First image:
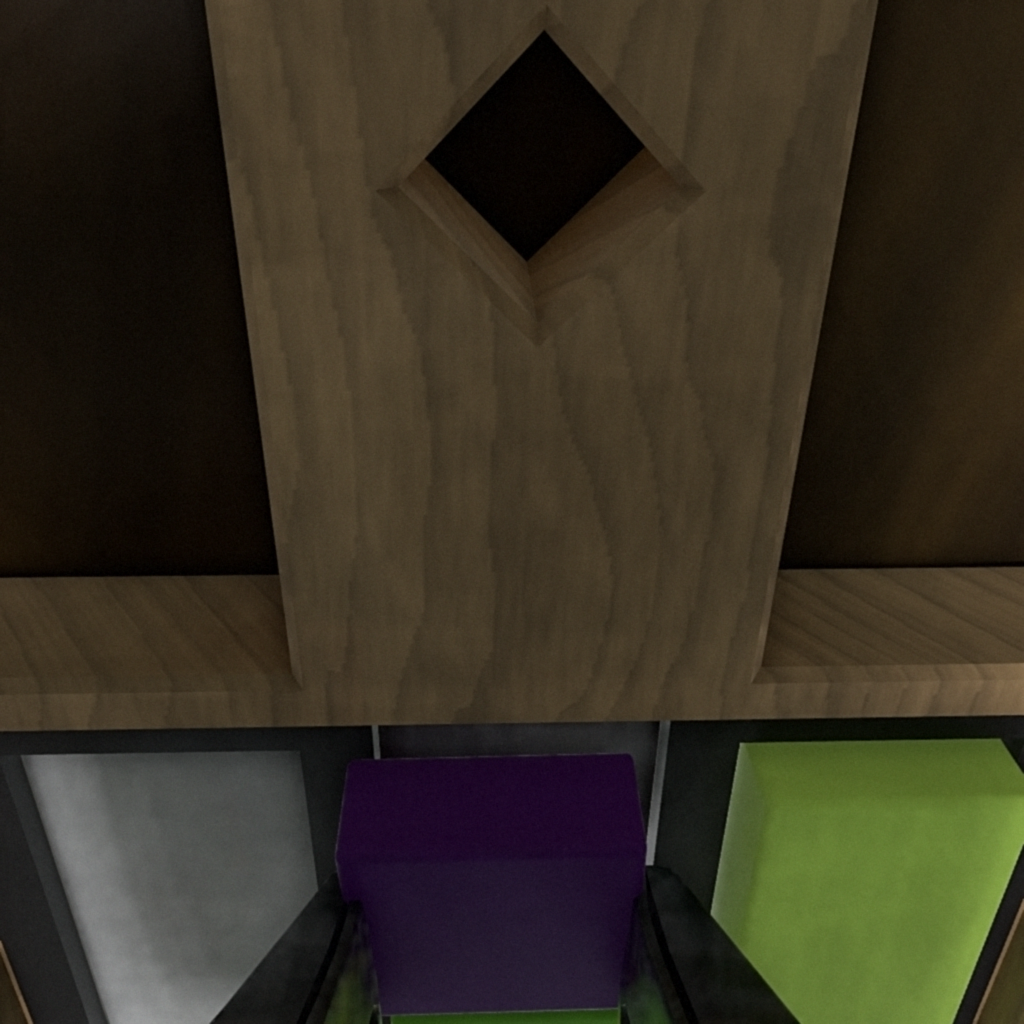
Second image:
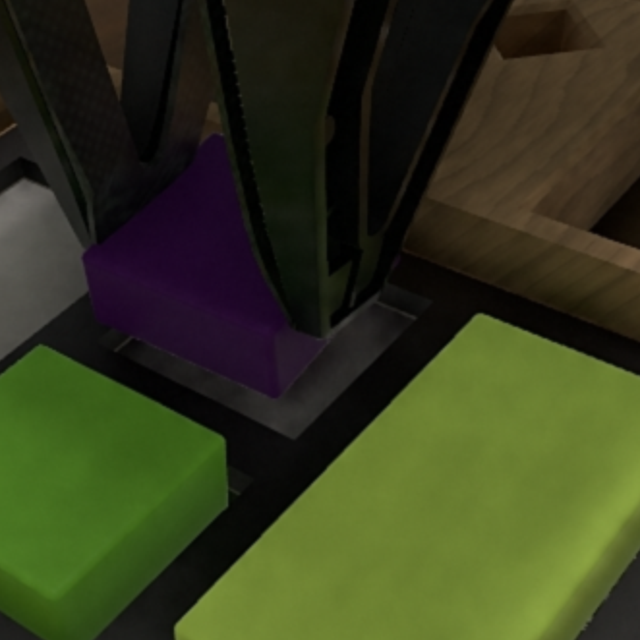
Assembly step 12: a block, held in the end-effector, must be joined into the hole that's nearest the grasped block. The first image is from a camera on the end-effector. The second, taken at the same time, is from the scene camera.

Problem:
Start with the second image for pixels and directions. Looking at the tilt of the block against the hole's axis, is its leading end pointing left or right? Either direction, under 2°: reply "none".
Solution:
right

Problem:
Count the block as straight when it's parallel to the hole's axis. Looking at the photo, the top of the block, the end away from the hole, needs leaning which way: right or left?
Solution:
right

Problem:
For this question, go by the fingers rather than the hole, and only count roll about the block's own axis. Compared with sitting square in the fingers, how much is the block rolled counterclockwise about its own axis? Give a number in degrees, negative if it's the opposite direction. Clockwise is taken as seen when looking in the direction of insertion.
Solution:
0

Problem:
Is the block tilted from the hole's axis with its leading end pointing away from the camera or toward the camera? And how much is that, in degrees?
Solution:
away, 4°

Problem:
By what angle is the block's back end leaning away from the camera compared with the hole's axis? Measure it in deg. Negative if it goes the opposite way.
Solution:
-4

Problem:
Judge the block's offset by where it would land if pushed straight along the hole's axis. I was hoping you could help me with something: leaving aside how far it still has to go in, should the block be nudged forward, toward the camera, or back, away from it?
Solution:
forward

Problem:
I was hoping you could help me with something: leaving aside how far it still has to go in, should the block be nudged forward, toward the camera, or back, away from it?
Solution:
forward

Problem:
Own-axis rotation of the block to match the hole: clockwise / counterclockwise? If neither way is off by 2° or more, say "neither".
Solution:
neither

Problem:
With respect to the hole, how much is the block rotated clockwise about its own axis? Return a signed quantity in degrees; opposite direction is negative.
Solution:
-1

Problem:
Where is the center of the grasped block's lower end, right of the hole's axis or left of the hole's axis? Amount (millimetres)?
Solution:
left, 2 mm
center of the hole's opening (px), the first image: [519, 820]
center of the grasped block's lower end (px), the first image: [493, 840]
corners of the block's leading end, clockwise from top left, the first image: [347, 756], [633, 749], [617, 911], [373, 918]
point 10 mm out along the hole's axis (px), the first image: [524, 900]
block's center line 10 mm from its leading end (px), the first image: [494, 930]
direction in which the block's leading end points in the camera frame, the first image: [-0.02, -0.59, 0.81]
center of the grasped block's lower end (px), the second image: [247, 292]
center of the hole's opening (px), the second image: [264, 321]
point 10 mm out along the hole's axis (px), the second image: [262, 256]
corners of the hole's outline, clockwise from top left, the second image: [93, 342], [239, 223], [435, 301], [294, 440]
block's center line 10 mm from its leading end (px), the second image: [239, 230]
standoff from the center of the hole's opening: 3 mm
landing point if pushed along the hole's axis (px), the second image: [248, 311]
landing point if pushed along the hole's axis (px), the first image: [492, 818]

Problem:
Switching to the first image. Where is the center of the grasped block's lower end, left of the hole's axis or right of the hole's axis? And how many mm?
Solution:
left, 3 mm

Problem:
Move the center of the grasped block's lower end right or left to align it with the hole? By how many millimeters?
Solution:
right, 3 mm
